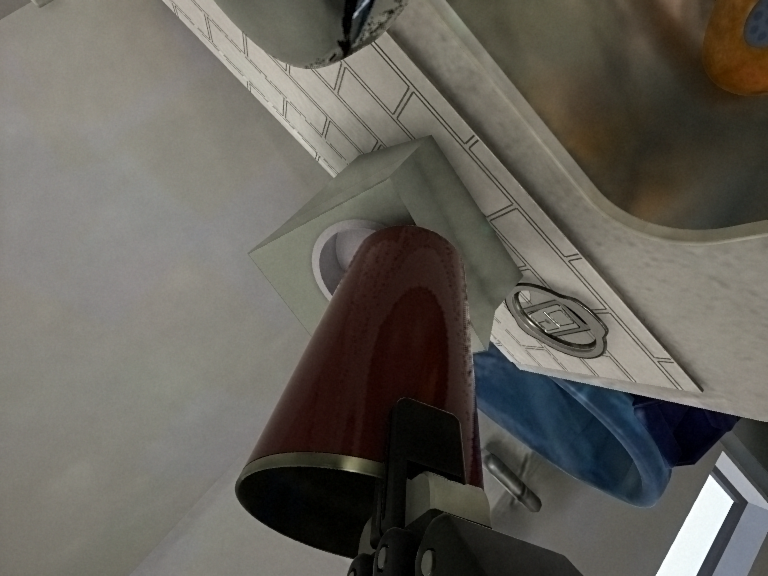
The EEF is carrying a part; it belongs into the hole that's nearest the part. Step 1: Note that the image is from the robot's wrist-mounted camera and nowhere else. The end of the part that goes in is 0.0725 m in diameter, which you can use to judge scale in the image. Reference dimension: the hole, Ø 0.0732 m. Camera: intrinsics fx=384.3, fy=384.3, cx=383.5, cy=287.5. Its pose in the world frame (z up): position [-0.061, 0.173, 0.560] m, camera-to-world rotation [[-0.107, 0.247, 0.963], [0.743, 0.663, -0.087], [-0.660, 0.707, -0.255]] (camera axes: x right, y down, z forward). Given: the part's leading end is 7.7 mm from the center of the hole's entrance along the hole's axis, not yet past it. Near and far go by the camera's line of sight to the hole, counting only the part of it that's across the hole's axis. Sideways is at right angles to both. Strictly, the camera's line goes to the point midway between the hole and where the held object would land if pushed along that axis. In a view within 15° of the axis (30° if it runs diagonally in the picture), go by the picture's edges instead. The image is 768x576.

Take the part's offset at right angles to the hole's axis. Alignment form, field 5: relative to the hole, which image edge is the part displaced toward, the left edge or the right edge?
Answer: Right edge
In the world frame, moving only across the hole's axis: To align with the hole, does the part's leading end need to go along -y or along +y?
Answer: -y
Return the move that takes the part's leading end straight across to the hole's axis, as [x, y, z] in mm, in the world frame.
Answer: [21.5, -18.0, 19.4]
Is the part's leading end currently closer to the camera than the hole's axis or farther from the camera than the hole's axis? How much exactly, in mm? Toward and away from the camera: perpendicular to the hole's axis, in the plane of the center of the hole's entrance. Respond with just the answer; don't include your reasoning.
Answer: Closer, 27.5 mm
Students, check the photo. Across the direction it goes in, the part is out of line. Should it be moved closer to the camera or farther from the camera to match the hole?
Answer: Farther
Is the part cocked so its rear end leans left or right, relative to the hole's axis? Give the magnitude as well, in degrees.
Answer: Right, 11°
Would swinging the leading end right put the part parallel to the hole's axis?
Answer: Yes
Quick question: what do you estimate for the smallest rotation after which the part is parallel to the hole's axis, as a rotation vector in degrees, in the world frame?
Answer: [9, 0, 6]
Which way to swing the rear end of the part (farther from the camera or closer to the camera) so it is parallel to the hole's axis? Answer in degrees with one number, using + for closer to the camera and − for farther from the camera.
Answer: 1
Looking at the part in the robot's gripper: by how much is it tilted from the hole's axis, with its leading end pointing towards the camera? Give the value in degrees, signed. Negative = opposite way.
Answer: 1
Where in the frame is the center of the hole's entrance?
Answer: [367, 277]
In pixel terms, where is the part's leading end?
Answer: [408, 271]
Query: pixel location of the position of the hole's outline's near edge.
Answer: [390, 237]
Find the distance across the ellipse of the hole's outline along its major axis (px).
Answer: 108 px
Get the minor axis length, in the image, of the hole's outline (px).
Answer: 83 px
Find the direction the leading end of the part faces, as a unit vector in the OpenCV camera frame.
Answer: [0.17, -0.65, 0.74]
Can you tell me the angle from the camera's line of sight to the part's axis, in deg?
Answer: 39°
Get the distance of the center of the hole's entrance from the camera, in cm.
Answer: 26.1 cm
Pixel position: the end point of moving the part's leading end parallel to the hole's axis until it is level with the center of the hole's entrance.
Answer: [411, 265]
